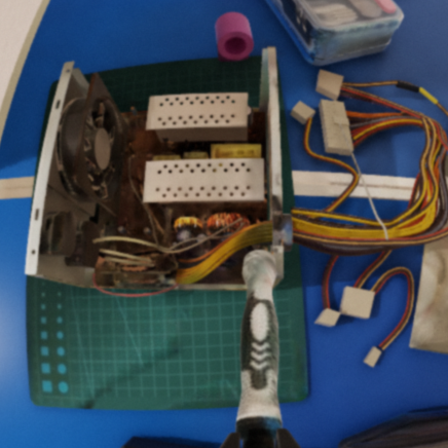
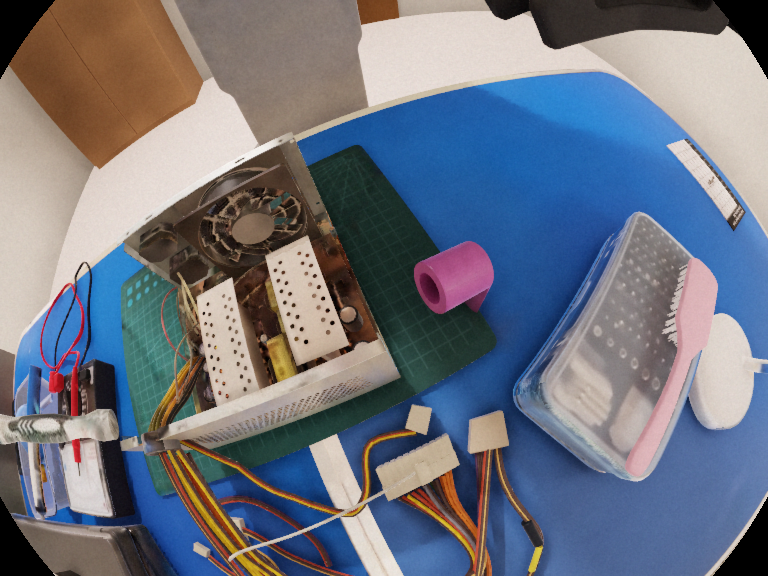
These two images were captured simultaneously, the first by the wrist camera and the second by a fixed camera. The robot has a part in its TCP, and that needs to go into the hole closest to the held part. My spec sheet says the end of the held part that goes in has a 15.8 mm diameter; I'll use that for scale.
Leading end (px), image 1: [259, 260]
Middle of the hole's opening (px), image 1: [235, 46]
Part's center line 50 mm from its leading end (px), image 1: [259, 351]
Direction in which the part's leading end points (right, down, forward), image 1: [0.04, -0.70, 0.72]
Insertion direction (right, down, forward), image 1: [-0.10, -0.92, 0.38]
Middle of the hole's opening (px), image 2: [429, 288]
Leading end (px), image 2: [114, 424]
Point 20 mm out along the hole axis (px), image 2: [393, 306]
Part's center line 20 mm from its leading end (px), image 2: [82, 426]
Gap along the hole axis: 172.2 mm
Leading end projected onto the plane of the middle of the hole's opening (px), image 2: [425, 280]
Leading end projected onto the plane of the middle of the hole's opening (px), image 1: [229, 44]
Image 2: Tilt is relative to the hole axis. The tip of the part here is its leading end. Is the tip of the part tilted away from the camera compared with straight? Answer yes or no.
yes
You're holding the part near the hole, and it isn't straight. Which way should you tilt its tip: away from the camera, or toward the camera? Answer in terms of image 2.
toward
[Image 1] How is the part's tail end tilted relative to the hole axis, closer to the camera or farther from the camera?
Closer
